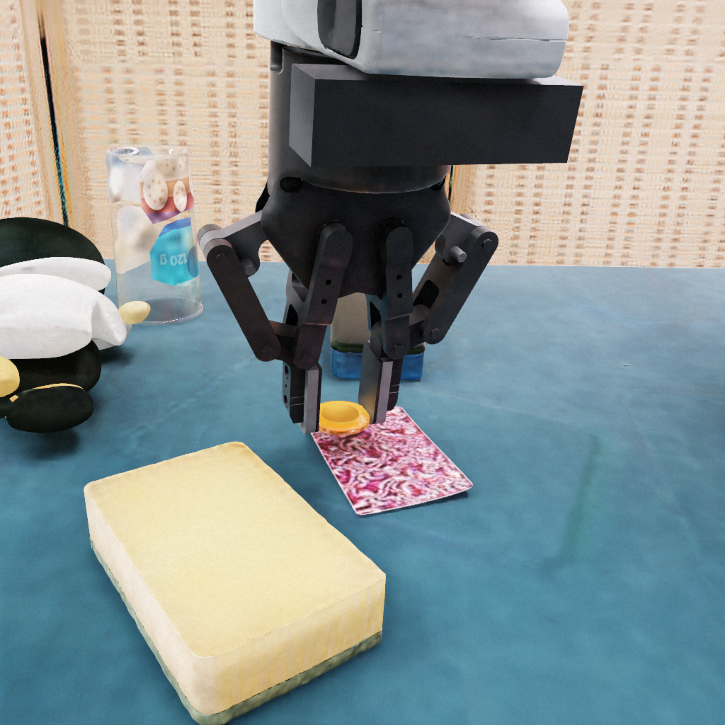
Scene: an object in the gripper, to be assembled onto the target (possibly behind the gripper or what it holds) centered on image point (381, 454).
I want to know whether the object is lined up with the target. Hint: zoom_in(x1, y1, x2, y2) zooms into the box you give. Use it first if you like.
zoom_in(230, 260, 540, 570)
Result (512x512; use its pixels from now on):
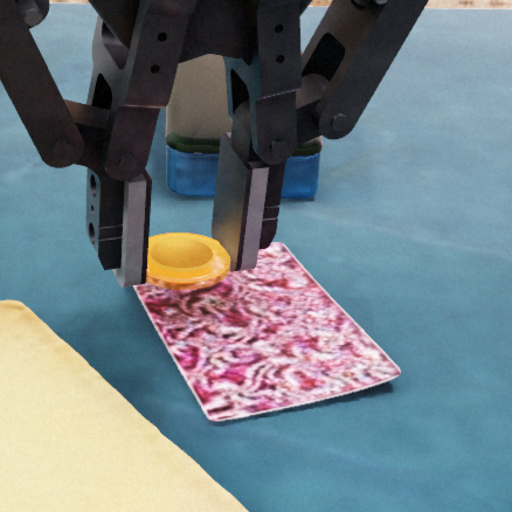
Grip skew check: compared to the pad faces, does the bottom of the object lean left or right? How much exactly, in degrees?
0 degrees
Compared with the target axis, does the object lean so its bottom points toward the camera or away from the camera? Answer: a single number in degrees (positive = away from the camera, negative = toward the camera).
0
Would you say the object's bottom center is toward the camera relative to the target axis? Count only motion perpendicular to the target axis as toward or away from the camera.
no
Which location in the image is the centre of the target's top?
[250, 320]
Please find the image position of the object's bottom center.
[180, 268]
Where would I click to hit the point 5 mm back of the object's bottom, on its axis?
[181, 253]
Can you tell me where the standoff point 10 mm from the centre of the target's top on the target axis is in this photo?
[251, 291]
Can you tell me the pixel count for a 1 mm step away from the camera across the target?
1.7
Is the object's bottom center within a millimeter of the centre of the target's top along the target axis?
no
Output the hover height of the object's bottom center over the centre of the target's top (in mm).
12.2
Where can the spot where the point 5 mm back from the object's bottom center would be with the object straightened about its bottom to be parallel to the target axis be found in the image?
[181, 253]
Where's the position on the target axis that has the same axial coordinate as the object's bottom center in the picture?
[252, 285]
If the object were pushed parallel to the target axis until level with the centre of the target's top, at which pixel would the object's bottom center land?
[180, 303]
